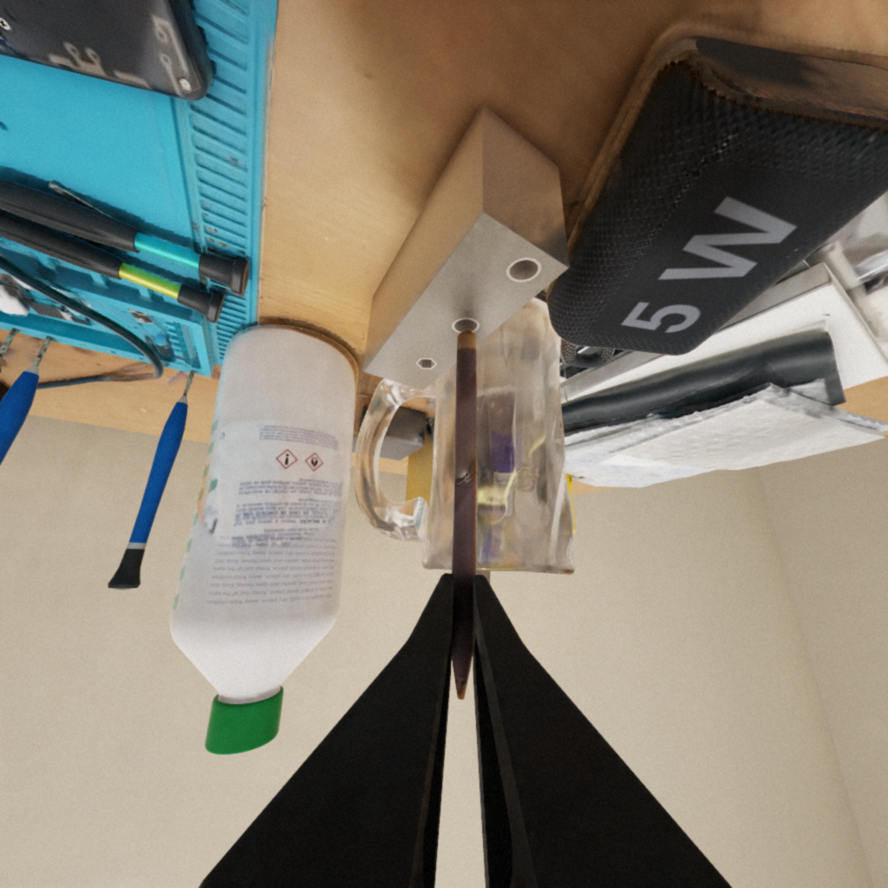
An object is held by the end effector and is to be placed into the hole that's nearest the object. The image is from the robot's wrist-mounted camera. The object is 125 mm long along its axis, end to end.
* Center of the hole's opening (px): [465, 325]
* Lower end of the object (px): [466, 335]
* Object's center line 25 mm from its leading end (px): [466, 387]
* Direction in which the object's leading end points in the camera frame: [0.04, -0.92, 0.39]
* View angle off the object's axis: 49.8 degrees
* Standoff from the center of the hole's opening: 0.12 cm
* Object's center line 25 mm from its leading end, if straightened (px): [466, 389]
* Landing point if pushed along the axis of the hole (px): [466, 332]
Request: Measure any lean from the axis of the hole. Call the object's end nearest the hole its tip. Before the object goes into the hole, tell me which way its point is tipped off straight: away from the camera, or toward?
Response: Away
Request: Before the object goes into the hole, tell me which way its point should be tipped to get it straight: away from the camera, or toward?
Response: Toward
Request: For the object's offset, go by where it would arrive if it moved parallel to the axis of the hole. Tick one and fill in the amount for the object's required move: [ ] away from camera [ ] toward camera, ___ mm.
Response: Toward camera, 4.3 mm
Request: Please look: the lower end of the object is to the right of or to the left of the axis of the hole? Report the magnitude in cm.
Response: 0.06 cm right
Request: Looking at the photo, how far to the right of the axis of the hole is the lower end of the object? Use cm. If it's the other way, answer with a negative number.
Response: +0.06
